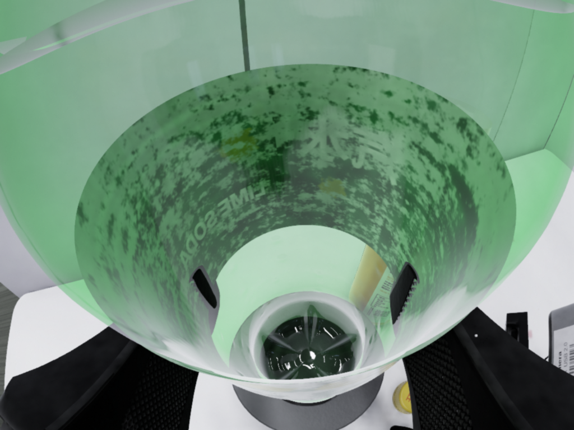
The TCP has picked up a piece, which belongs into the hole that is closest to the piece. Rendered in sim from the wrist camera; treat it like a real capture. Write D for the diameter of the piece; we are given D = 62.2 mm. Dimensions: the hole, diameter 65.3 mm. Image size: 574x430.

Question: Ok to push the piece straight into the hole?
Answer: No. Tilt the piece's rear end 3° right, pivoting on its lower end. Then push it straight in.
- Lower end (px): (308, 357)
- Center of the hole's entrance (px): (307, 359)
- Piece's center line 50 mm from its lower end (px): (307, 340)
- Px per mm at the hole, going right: 1.5

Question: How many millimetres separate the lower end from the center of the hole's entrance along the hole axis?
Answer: Unclear from nearly end-on: roughly 0 to 11 mm. A look from the side would help.
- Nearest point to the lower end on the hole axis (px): (308, 358)
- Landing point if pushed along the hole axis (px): (308, 359)
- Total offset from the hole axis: 1 mm
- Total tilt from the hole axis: 3°
